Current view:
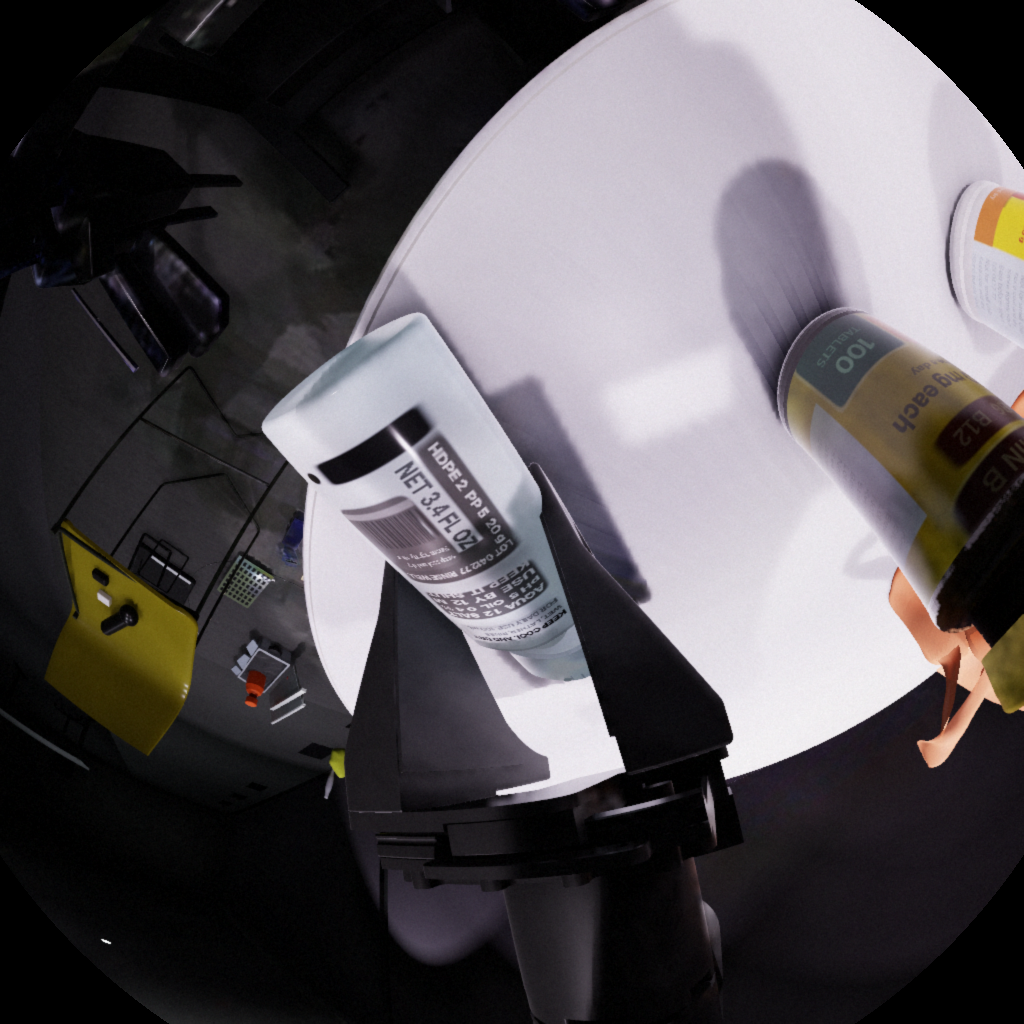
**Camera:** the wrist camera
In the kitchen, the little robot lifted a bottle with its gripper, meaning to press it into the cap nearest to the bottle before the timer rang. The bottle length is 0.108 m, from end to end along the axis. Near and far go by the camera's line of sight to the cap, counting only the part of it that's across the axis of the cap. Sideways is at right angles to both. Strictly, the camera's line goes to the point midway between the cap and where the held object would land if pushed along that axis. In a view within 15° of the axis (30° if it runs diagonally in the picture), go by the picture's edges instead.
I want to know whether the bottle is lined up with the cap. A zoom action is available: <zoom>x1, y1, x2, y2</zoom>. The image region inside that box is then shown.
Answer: <zoom>460, 490, 660, 690</zoom>
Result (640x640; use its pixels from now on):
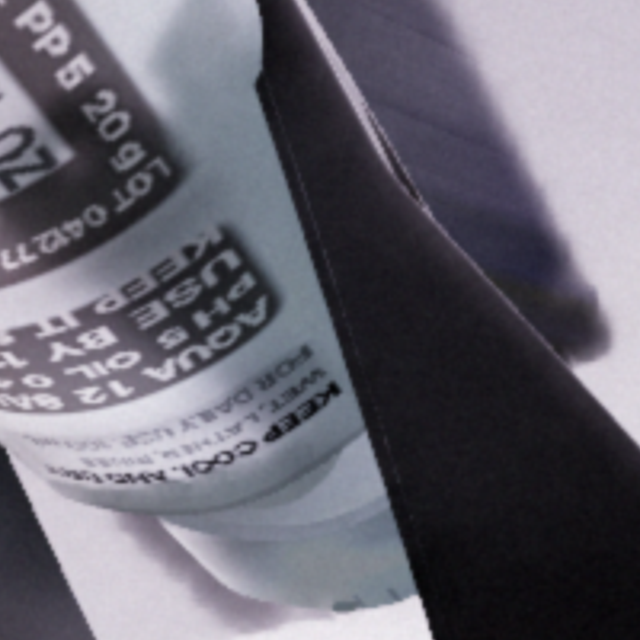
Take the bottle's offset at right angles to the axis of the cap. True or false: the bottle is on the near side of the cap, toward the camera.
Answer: True
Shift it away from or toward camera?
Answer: Away
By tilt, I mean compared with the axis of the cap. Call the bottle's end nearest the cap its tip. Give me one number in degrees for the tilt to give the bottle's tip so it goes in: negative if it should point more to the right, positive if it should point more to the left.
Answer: +2°
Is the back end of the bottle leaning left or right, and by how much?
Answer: Left, 2°
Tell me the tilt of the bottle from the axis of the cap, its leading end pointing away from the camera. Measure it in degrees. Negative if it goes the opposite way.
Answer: 1
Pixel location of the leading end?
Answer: (273, 435)
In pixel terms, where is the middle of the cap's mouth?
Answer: (315, 419)
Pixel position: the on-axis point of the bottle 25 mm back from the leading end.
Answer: (172, 318)
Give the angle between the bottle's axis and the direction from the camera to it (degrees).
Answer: 37
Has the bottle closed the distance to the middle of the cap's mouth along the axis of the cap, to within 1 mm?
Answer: no
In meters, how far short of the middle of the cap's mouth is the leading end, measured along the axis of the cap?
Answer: 0.005 m
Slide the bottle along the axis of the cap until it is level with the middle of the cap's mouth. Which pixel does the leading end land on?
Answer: (290, 455)
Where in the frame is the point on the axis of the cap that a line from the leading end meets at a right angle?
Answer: (300, 398)
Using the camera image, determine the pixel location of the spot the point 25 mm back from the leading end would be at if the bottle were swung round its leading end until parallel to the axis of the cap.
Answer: (177, 312)
